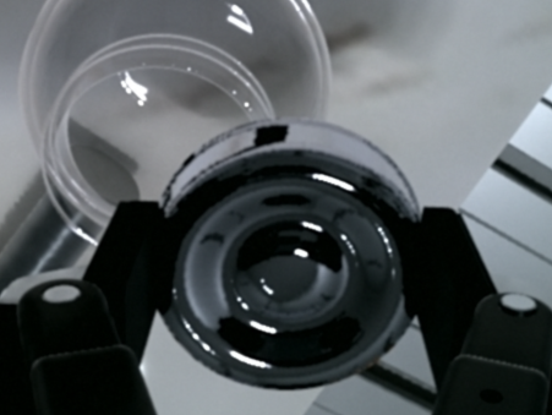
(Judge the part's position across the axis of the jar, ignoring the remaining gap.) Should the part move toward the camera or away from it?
toward
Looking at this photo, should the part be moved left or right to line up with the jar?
It should be moved left.
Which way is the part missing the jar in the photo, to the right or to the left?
It's missing it to the right.
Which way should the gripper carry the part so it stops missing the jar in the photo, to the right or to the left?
It should carry it to the left.
